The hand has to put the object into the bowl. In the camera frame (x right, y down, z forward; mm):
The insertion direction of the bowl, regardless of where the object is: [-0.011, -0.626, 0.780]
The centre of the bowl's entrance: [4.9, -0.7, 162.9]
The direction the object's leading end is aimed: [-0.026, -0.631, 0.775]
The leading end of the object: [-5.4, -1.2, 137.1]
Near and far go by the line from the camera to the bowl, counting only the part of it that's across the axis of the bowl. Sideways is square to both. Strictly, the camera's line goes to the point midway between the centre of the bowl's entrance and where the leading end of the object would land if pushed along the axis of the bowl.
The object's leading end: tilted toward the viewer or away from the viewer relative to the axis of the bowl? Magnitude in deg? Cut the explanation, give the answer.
0°

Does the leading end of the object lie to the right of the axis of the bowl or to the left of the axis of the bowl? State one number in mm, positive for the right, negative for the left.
-10.3

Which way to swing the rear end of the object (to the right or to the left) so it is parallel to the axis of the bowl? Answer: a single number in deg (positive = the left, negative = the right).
1

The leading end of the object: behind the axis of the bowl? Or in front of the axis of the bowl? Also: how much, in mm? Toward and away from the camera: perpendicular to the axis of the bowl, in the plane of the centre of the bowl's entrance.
in front, 16.6 mm
